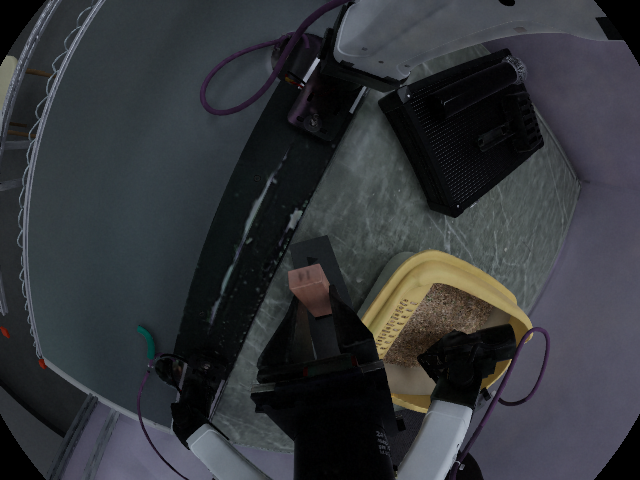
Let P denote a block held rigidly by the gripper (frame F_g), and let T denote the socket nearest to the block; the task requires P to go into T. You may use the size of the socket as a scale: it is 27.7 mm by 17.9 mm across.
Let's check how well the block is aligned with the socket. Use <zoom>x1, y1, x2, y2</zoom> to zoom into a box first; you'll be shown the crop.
<zoom>260, 230, 390, 360</zoom>
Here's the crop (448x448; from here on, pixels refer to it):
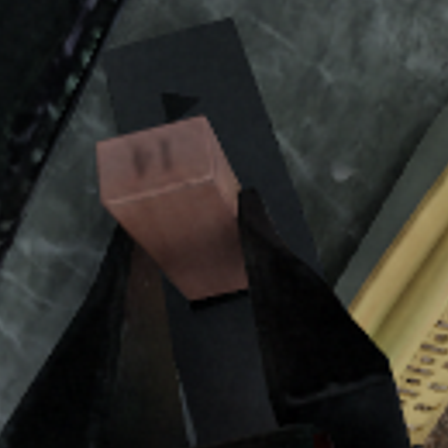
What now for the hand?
Tilt the block's back end 7.9° right and 4.1° away from the camera, pivoting on its leading end. Twist it 6.0° counterclockwise, as seen from its back end. Move the block 3.7 mm away from the camera. Then push it straight in.
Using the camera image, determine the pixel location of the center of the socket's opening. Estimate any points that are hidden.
(226, 274)
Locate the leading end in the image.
(226, 267)
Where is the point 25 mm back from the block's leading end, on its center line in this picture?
(207, 239)
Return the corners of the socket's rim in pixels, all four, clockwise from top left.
(175, 260), (262, 236), (278, 287), (188, 312)
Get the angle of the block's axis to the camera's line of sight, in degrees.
21.4
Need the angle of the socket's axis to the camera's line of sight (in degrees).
23.6
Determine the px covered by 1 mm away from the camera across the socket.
3.0
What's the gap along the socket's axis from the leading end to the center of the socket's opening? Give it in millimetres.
Unclear at this size: probably 7 to 34 mm. A closer look would help.
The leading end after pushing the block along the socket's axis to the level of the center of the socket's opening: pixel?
(230, 284)
